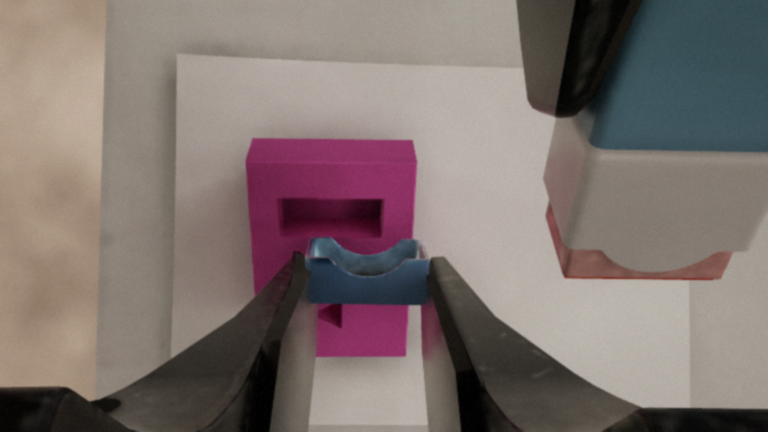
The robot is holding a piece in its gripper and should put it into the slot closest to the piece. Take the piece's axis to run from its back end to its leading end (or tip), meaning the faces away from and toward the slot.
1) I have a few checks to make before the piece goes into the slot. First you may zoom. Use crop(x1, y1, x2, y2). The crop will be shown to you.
crop(160, 92, 500, 432)
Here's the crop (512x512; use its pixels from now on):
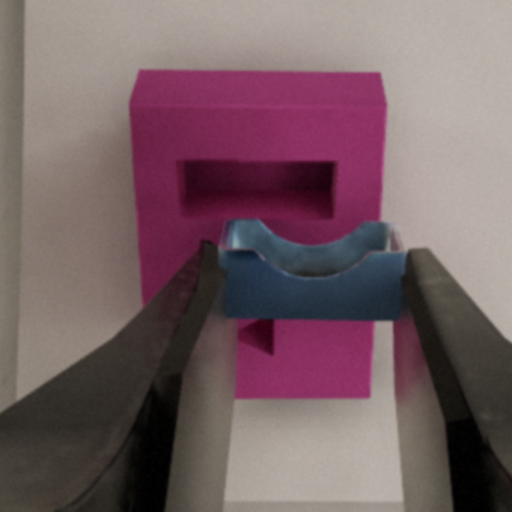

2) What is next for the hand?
Swing the piece's back end 16° away from the camera, pivoting on its leading end. Move the piece 7.7 mm left. Then guide it straight in.
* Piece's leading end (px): x=310, y=251
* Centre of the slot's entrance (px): x=257, y=190
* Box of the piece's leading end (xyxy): [225, 217, 395, 284]
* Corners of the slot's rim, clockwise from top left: x=176, y=159, x=338, y=161, x=336, y=219, x=178, y=218
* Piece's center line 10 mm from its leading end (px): x=311, y=273
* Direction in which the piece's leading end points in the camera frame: [-0.04, -0.22, 0.97]
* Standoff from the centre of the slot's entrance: 18.1 mm
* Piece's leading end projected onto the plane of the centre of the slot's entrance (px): x=308, y=188
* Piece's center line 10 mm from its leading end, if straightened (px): x=311, y=292
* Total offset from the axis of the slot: 7.8 mm
